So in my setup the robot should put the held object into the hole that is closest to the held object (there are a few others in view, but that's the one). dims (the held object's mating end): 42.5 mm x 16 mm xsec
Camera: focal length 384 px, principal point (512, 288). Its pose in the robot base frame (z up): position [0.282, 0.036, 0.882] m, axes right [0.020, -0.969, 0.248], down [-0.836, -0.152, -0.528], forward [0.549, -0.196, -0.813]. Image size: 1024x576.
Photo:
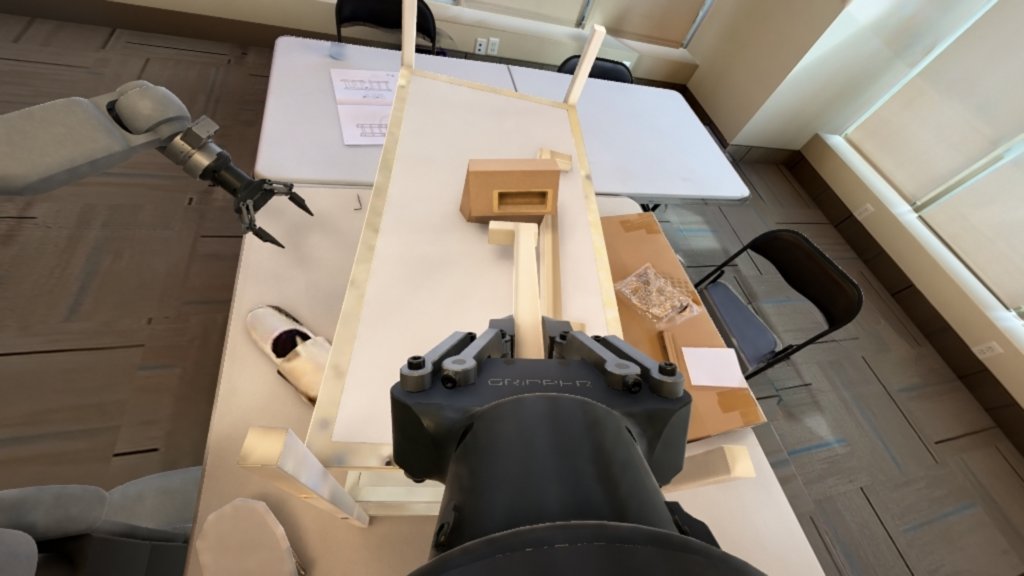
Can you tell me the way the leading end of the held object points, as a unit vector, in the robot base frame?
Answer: [0.91, -0.09, -0.40]

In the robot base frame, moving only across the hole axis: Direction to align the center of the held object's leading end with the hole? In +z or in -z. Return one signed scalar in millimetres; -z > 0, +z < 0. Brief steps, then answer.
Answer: Move right ≈ 13.3 mm, along [0.15, -0.91, 0.38]
Move away from the camera ≈ -18.9 mm, along [-0.33, -0.41, -0.85]
z: 13.3 × 0.38 + -18.9 × -0.85 = 21.1 mm
Answer: -21.1

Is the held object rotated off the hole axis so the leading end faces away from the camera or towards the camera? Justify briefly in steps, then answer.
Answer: Leading end at (513, 229)
50 mm back along its center line: (512, 256)
If it were straight, that would be at (517, 259)
The difference has a component of 4.2 px towards the camera
At about 1.07 px/mm, that's 4.2 / 1.07 = 3.9 mm
Its tail end leans asin(3.9 / 50) = 4° that way, so its leading end points away from the camera
Answer: Away

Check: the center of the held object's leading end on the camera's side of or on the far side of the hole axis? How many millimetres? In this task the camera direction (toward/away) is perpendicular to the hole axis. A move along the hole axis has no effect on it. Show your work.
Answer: Leading end at (513, 229), hole at (522, 201)
Gap along the axis ≈ 14.7 mm
Pushed straight in, it lands at (511, 222)
Its miss has a component of 19.0 px away from the camera
Scale that way ≈ 1.0 px/mm
Offset = 19.0 / 1.0 = 19.0 mm
Answer: 19.0 mm to the far side

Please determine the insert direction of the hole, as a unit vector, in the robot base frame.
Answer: [0.93, 0.00, -0.36]

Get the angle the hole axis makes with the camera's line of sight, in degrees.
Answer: 24

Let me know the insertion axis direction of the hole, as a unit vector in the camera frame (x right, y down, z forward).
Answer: [-0.07, -0.59, 0.80]

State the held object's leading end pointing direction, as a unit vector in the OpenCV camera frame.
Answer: [0.01, -0.54, 0.84]

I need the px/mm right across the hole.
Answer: 1.1
